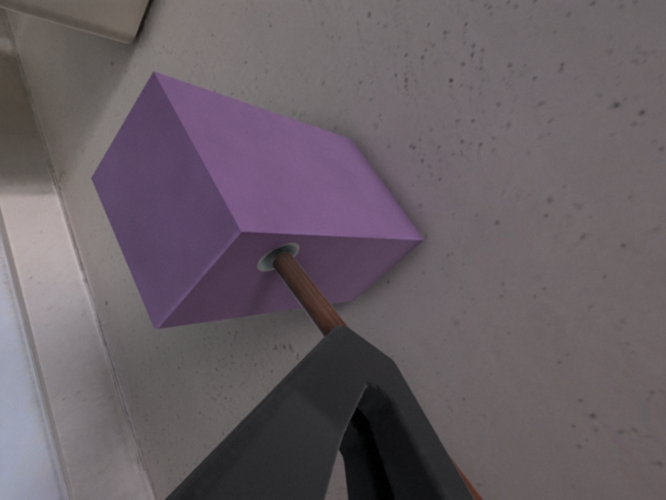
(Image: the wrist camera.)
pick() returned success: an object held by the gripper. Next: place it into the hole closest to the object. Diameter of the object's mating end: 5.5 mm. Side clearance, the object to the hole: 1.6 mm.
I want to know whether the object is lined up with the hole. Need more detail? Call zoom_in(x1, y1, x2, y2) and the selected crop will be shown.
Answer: zoom_in(230, 210, 340, 320)
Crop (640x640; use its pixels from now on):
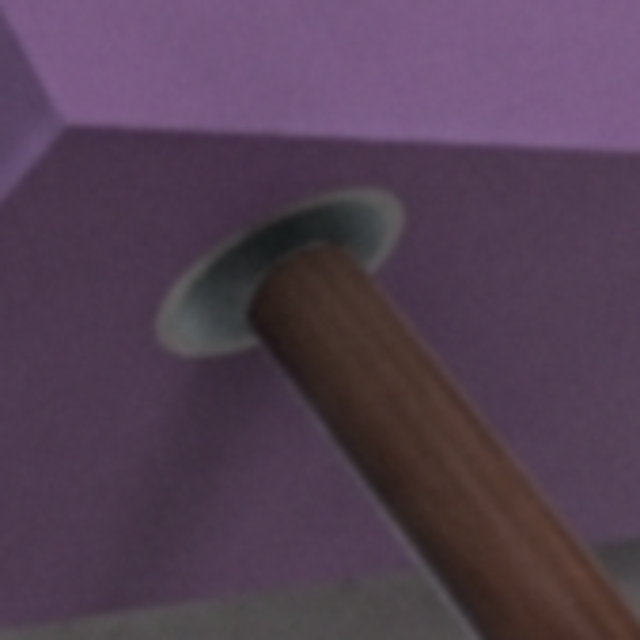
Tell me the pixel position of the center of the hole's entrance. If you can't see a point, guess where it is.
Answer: (282, 273)
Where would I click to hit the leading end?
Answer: (288, 274)
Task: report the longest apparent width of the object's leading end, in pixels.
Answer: 130 px
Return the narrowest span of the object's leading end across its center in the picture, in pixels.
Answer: 48 px
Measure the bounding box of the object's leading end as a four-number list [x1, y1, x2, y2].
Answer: [233, 230, 341, 318]
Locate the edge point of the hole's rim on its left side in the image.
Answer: (178, 332)
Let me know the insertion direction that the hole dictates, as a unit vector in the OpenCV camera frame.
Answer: [-0.49, -0.79, 0.37]
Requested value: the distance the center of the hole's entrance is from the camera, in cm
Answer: 10.4 cm
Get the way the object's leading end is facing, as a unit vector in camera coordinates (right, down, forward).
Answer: [-0.60, -0.74, 0.32]
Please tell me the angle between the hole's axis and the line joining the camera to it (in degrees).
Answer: 66°
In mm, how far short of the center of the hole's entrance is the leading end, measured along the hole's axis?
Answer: 0.5 mm
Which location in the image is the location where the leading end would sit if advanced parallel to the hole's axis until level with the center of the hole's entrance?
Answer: (282, 263)
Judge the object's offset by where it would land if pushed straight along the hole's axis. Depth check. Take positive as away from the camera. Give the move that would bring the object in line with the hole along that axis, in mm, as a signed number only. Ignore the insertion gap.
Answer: +0.8
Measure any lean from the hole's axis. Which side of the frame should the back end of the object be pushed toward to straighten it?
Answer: Left
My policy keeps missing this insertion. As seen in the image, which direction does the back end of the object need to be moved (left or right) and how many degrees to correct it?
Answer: Left, 7 degrees
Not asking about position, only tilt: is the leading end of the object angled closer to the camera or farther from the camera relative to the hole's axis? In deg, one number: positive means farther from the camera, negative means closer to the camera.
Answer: -2
